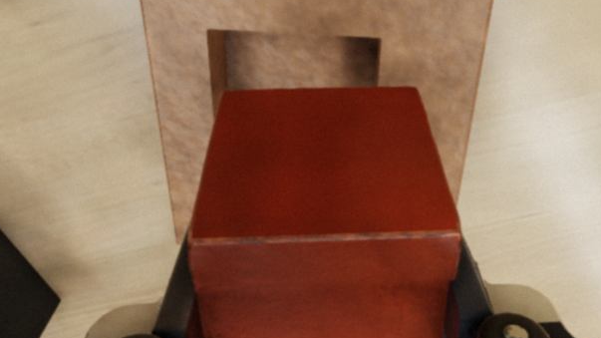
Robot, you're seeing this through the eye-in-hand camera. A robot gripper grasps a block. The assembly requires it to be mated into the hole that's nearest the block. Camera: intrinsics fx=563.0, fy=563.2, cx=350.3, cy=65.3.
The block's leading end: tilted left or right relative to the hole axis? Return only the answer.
left

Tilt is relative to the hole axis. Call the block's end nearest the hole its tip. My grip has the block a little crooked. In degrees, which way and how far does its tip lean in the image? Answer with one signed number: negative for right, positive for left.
6°
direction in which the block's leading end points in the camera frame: [-0.06, -0.50, 0.87]
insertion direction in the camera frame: [0.04, -0.48, 0.87]
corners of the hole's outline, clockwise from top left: (205, 28), (381, 37), (371, 174), (217, 165)
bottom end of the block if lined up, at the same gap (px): (282, 155)

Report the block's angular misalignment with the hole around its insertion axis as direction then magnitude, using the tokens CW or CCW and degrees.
CCW 2

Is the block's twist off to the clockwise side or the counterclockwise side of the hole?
counterclockwise
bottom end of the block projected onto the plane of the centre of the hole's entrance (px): (327, 113)
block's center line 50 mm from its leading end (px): (324, 323)
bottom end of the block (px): (321, 162)
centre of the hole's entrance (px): (293, 106)
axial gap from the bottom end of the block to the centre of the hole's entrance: 24.6 mm
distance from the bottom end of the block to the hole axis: 10.9 mm
